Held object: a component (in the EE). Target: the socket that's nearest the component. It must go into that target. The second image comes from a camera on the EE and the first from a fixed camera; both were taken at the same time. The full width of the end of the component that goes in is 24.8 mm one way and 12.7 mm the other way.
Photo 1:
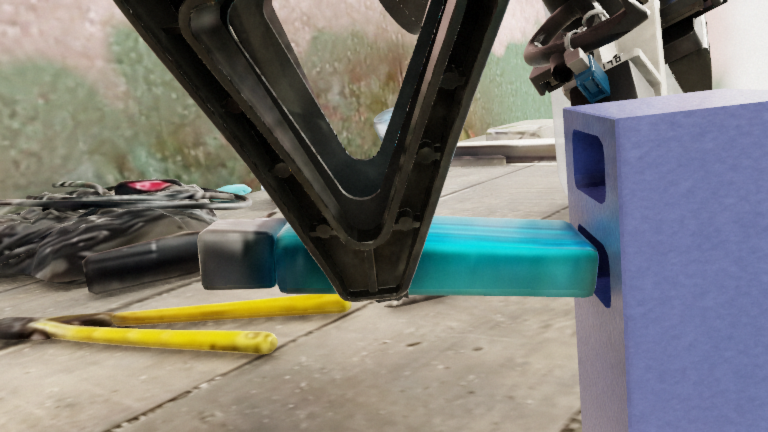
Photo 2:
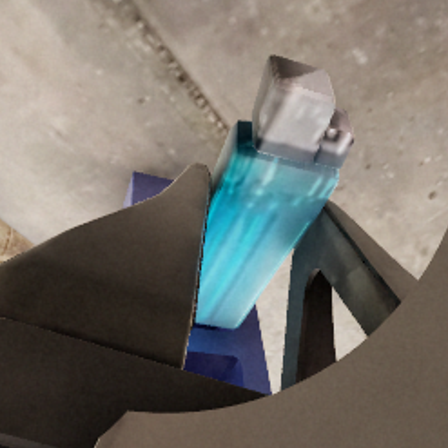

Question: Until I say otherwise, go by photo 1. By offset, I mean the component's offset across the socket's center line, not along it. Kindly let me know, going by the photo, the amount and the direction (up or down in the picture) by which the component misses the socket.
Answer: Up, 1 mm
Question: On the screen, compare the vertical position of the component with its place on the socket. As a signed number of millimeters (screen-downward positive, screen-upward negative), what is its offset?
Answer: -1 mm
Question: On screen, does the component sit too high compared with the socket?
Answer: Yes
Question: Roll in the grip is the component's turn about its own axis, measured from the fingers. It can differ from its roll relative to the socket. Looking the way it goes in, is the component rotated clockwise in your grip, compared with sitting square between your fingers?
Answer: No
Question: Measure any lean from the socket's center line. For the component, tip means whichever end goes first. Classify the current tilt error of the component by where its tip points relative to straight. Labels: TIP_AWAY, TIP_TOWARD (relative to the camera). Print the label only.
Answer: TIP_AWAY
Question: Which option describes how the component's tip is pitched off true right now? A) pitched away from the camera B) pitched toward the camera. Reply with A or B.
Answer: A
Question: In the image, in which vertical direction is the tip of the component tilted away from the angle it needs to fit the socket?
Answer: Down
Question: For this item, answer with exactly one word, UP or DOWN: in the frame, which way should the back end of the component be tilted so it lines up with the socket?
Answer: DOWN
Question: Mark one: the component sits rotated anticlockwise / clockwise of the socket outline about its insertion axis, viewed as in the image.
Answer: clockwise
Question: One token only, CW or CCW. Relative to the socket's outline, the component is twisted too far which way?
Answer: CW
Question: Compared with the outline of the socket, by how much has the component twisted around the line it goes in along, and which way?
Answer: Clockwise, 2°.
